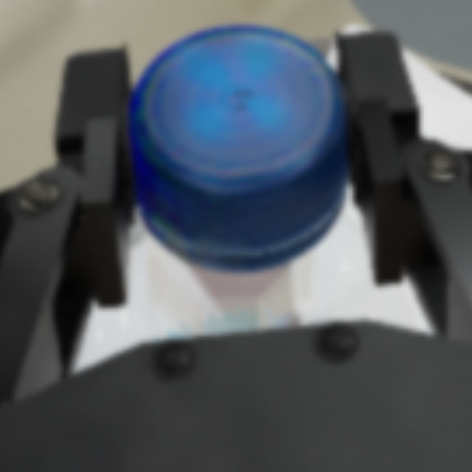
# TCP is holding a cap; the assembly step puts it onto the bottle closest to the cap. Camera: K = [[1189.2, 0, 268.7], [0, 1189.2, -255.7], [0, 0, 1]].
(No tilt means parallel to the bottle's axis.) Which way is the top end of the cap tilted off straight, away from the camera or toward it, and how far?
Away from the camera, 7.2 degrees
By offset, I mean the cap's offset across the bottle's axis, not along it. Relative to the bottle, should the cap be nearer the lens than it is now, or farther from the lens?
Nearer
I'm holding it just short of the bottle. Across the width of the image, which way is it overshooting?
To the right.
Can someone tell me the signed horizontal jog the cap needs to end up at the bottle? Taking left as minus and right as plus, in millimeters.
-2.0 mm
